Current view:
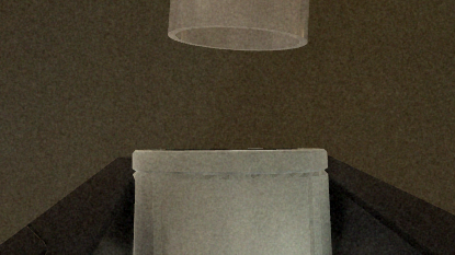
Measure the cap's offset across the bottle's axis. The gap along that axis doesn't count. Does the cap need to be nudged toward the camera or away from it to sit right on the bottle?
Away from it
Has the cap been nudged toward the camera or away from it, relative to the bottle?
Toward it
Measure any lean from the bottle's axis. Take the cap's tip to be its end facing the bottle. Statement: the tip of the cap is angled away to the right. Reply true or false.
false
